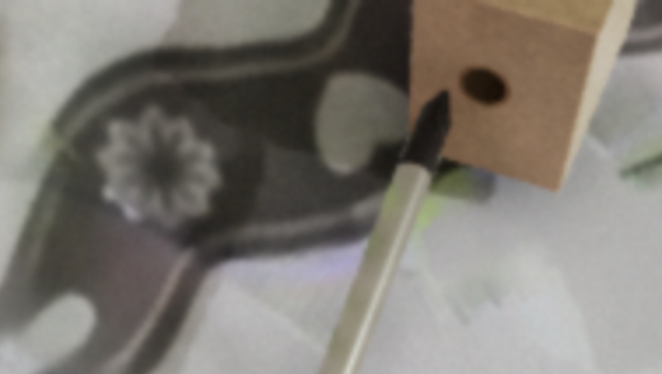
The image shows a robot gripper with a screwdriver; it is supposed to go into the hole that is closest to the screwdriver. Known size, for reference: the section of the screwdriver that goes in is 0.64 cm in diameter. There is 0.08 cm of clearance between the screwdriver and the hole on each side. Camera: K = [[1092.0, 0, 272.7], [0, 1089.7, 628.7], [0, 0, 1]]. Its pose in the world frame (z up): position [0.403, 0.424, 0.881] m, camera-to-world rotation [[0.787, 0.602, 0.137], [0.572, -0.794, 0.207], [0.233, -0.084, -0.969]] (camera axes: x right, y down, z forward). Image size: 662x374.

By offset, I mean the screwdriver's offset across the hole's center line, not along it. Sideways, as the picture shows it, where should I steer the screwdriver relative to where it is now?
Further right
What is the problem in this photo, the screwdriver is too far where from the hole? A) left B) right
A
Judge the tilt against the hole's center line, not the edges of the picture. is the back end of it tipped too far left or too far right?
right
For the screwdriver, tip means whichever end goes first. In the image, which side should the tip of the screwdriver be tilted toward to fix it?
Right
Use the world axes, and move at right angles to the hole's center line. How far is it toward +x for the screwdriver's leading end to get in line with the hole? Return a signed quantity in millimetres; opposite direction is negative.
6
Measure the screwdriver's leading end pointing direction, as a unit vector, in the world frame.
[-0.26, 0.97, -0.02]
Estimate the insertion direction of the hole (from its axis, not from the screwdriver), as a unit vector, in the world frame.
[-0.21, 0.98, 0.00]
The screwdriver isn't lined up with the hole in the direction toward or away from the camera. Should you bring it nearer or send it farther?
Farther
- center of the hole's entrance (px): (484, 86)
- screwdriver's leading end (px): (445, 92)
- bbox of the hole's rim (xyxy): [462, 69, 506, 103]
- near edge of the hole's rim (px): (491, 72)
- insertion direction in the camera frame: [0.40, -0.90, 0.17]
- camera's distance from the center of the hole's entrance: 21.8 cm
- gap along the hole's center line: 6 mm
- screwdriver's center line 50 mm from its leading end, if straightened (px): (333, 340)
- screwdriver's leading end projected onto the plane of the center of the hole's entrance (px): (458, 62)
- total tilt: 3.2°
